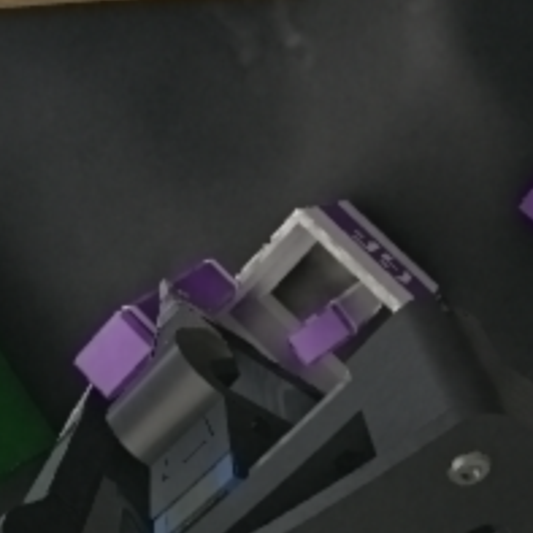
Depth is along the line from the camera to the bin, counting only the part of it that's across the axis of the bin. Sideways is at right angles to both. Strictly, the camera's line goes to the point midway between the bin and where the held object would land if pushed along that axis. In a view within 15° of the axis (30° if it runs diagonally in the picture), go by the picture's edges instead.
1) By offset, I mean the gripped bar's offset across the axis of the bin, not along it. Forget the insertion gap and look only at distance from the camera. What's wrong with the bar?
Too far from the camera.
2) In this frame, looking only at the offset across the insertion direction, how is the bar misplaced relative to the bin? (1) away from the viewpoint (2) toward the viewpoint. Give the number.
1
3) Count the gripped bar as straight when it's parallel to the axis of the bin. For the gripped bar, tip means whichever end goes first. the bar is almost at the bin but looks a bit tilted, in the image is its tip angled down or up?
its tip is angled up.
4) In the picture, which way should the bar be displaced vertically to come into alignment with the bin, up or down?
Down
